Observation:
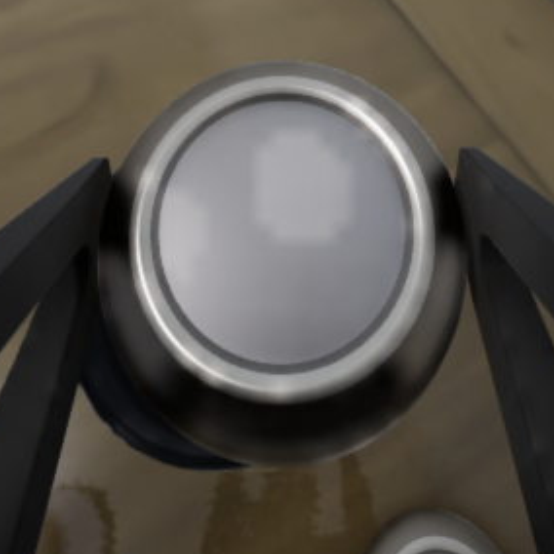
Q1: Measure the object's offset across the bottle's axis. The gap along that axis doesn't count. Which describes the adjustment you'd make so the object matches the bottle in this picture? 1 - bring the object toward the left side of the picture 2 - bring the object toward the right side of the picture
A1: 1

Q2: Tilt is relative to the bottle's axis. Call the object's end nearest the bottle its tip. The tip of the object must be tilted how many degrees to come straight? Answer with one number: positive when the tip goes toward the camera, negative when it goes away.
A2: +4°
